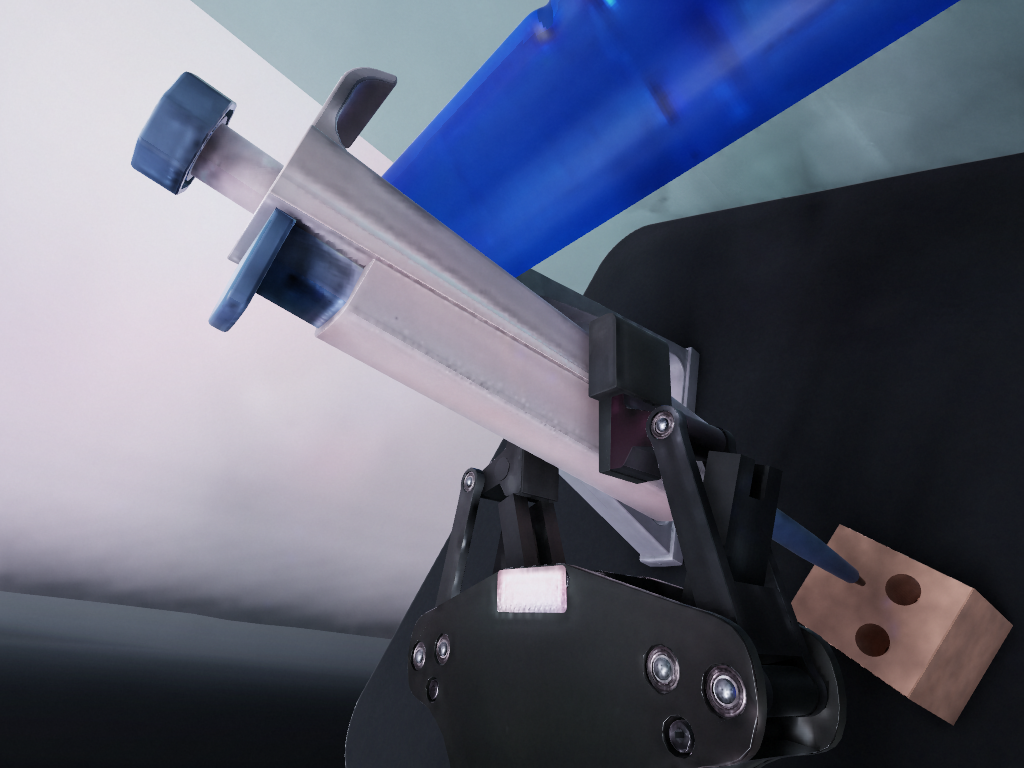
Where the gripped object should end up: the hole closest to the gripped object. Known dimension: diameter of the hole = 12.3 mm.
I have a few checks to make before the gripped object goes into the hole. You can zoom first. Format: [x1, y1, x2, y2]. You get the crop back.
[820, 520, 950, 650]
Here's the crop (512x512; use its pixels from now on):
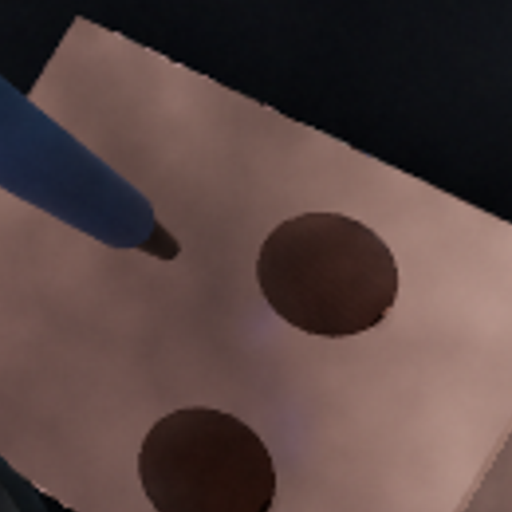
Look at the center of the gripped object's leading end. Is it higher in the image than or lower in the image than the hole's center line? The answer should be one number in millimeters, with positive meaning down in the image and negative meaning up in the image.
5.6
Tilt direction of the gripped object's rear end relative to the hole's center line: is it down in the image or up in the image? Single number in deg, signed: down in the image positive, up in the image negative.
1
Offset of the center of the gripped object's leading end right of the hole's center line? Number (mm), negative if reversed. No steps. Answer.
-5.6
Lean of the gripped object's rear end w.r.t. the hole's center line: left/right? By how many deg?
left, 1°
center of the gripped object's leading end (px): [164, 246]
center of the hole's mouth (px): [326, 273]
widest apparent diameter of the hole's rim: 143 px
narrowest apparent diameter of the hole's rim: 122 px
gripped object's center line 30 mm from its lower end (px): [7, 140]
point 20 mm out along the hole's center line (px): [241, 204]
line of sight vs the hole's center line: 25°
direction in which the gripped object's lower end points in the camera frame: [0.74, 0.47, 0.47]
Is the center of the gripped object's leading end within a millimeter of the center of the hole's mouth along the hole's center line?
no
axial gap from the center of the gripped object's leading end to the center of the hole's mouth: 29.6 mm
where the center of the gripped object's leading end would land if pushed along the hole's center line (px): [296, 347]
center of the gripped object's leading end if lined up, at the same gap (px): [197, 168]
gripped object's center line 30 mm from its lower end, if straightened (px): [12, 129]
